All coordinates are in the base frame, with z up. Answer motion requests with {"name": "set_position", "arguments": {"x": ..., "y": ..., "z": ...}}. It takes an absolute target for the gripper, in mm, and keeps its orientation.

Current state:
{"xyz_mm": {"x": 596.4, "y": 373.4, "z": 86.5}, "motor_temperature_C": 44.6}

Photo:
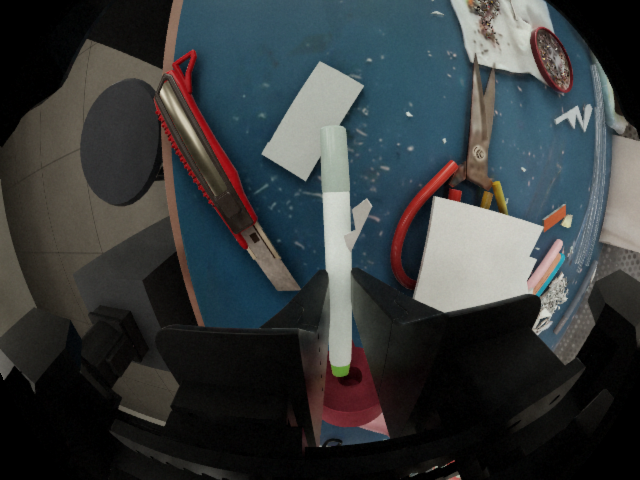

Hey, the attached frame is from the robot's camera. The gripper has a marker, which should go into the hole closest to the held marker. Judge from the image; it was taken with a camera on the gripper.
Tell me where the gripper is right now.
{"x": 596.4, "y": 373.4, "z": 86.5}
